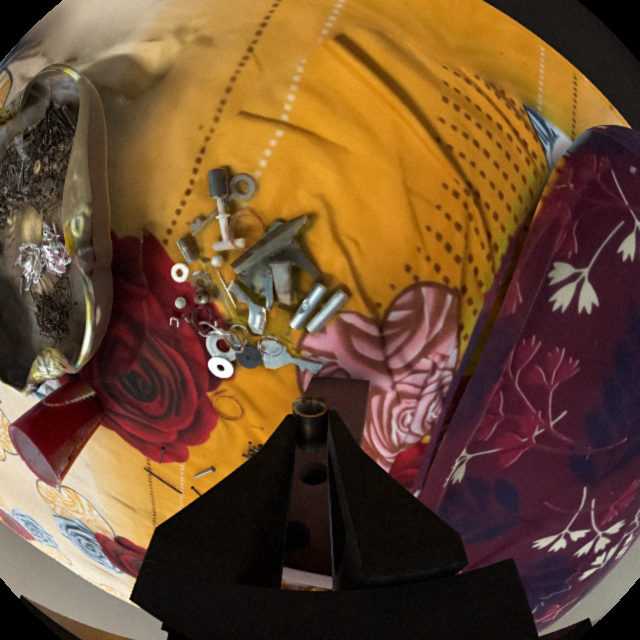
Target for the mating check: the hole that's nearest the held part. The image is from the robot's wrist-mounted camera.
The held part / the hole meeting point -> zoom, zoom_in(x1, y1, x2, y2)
zoom_in(250, 360, 390, 500)
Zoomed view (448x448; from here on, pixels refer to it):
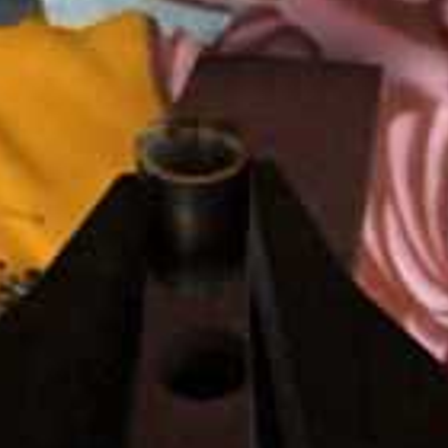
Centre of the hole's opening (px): [203, 361]
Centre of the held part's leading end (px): [197, 256]
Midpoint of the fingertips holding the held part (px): [196, 201]
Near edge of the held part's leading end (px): [199, 296]
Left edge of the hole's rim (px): [153, 363]
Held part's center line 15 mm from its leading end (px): [194, 175]
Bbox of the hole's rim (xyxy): [154, 325, 253, 399]
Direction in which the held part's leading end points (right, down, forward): [0.00, 0.93, 0.37]
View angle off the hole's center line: 39°
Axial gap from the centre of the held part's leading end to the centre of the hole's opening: 29.0 mm
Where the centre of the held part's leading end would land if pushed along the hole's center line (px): [205, 384]
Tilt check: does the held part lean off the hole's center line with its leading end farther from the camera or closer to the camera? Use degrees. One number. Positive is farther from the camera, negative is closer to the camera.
2
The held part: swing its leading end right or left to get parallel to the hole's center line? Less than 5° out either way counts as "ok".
ok
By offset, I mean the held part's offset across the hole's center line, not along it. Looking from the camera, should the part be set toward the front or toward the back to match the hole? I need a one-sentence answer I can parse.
It should be set toward the back.
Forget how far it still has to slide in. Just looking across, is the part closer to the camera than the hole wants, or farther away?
closer
